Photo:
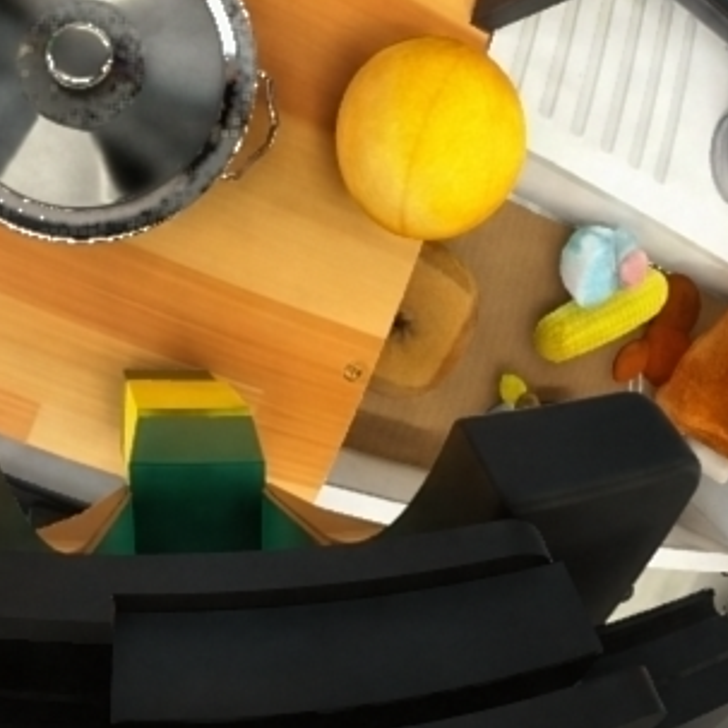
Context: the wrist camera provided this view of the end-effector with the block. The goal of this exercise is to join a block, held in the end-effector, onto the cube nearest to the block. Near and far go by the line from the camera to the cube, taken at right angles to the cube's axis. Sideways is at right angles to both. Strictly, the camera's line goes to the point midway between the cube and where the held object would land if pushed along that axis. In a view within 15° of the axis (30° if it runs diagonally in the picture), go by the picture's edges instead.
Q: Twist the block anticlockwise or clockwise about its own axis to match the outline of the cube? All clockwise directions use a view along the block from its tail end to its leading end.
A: Clockwise
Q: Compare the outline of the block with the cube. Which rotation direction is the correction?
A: Clockwise
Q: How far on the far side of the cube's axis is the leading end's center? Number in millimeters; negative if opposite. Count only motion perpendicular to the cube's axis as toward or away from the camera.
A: 0
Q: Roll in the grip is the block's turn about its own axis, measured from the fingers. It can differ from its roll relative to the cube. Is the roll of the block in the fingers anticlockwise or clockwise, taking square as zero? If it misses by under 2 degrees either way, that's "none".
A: none
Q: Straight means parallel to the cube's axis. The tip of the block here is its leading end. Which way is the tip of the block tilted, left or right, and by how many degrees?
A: Right, 9.4 degrees
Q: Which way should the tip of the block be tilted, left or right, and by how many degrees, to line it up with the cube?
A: Left, 9.4 degrees
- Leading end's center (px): (195, 467)
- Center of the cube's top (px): (192, 461)
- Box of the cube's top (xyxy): [132, 407, 251, 512]
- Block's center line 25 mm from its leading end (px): (197, 513)
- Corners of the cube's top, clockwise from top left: (136, 407), (251, 407), (244, 510), (132, 512)
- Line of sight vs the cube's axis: 24.0 degrees
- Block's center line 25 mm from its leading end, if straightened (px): (215, 508)
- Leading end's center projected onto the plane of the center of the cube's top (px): (192, 461)
